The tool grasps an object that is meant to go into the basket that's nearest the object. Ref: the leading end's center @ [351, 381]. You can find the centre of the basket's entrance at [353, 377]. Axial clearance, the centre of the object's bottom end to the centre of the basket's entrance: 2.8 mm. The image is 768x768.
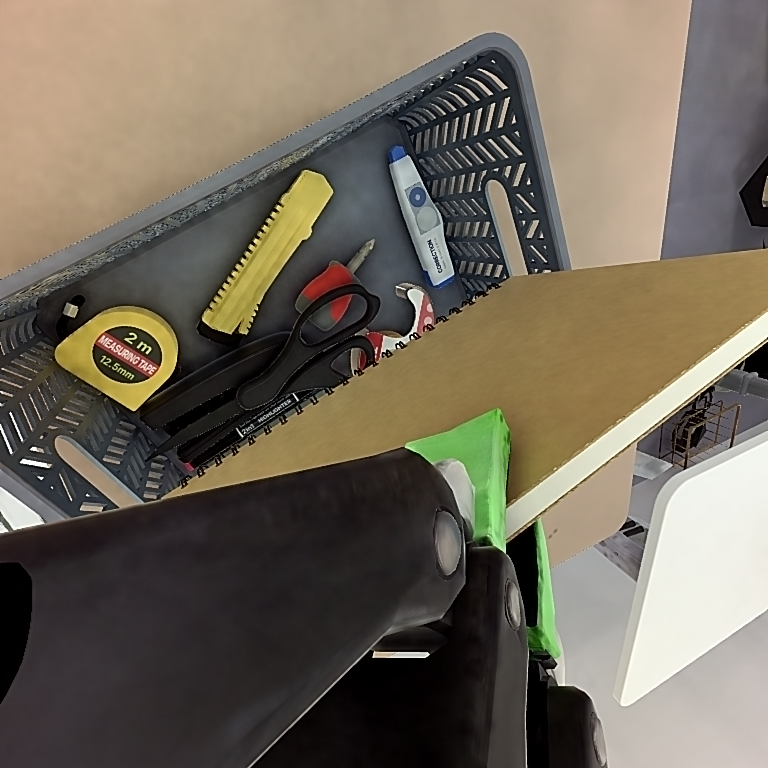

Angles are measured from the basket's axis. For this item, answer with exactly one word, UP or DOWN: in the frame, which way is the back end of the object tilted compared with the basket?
UP

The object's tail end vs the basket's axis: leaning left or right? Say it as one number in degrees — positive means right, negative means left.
-4

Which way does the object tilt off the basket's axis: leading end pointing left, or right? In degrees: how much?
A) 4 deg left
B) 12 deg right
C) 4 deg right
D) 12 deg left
C
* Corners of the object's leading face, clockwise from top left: [184, 478], [489, 286], [494, 298], [194, 489]
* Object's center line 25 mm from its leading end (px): [364, 390]
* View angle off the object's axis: 17 deg
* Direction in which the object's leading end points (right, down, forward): [-0.31, -0.18, 0.93]
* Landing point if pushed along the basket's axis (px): [350, 379]
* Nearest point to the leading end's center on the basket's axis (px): [354, 379]
